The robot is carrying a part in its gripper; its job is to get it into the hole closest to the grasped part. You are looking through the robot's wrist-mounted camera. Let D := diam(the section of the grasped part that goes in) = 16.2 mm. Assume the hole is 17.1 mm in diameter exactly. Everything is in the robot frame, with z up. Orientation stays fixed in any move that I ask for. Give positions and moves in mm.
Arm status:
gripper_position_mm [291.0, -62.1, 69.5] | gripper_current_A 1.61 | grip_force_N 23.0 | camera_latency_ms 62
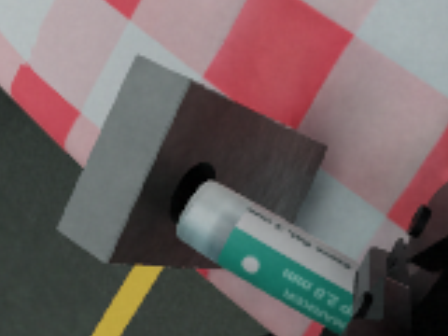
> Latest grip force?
23.0 N
